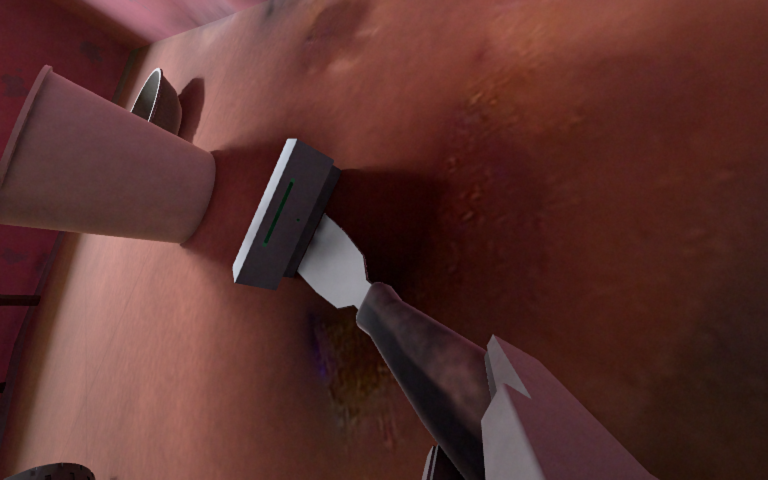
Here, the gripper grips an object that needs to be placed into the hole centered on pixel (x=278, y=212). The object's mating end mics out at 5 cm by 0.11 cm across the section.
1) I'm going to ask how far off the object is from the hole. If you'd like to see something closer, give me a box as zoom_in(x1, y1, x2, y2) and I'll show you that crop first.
zoom_in(190, 120, 520, 450)
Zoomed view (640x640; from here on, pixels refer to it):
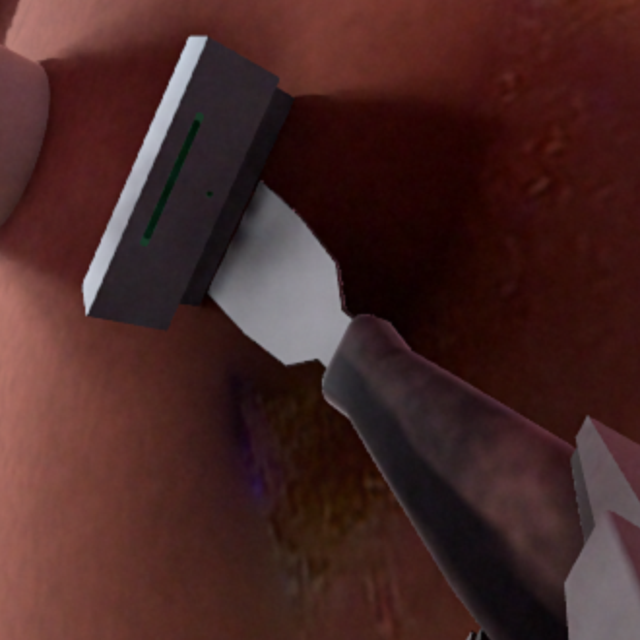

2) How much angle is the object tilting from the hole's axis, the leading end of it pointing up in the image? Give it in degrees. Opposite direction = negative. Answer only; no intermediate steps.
+1

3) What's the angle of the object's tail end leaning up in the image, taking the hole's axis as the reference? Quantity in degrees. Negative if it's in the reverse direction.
-1

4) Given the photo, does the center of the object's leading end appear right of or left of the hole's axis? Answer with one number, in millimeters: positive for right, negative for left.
+16.8

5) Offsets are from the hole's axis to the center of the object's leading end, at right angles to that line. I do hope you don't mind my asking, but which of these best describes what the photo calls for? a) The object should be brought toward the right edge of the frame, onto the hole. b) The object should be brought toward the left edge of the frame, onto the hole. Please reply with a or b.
b

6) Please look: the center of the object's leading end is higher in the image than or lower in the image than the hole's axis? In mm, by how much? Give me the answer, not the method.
Lower, 20.9 mm

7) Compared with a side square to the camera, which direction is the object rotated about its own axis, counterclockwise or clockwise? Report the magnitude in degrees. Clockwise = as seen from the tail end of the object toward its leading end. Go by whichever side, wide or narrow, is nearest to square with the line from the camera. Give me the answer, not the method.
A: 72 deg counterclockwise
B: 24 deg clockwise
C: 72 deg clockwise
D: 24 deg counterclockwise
D

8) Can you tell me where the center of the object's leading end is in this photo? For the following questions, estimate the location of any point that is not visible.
[234, 237]

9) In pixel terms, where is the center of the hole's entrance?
[171, 180]

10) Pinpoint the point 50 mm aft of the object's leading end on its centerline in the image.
[285, 288]

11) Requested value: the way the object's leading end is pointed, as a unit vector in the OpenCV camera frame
[-0.54, -0.31, 0.78]

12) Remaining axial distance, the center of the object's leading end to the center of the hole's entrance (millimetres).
Hard to tell at this size: about 3 to 26 mm. A closer look would help.

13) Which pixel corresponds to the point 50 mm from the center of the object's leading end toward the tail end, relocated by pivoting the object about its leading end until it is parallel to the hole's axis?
[282, 287]
